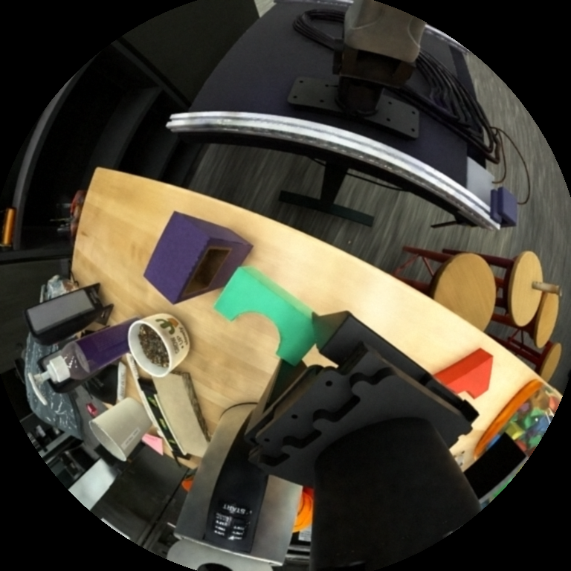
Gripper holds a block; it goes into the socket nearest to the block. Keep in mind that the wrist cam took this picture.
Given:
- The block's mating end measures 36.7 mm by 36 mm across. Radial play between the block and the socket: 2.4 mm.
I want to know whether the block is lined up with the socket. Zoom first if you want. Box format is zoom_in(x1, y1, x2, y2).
zoom_in(120, 160, 350, 390)
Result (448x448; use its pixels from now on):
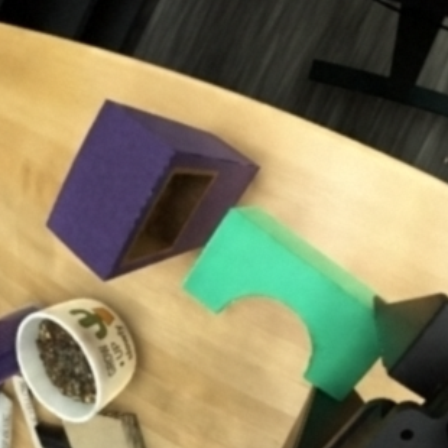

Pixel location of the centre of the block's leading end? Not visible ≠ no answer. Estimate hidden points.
x=221, y=243

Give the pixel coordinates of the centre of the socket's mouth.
x=172, y=215

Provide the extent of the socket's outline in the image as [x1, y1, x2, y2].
[125, 172, 214, 261]

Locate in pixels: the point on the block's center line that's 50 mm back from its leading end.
x=320, y=316

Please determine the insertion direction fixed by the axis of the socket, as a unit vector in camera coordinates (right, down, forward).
[-0.81, -0.59, 0.01]

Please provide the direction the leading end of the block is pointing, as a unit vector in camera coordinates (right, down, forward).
[-0.81, -0.59, 0.02]

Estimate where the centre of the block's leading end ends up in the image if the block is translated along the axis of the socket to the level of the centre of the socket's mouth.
x=174, y=207

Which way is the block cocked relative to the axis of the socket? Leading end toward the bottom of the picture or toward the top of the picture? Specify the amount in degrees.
0 degrees

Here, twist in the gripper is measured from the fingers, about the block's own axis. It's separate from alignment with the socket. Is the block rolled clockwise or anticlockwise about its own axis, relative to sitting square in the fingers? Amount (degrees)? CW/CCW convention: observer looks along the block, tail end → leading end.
clockwise, 1 degree

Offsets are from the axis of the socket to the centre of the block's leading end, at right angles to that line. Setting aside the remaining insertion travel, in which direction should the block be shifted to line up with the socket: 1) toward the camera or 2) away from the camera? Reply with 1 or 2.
2

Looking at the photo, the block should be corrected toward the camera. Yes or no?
No

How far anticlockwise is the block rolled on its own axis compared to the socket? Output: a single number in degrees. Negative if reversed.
-1

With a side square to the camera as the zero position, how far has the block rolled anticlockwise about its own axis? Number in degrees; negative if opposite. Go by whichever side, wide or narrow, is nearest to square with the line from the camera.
17
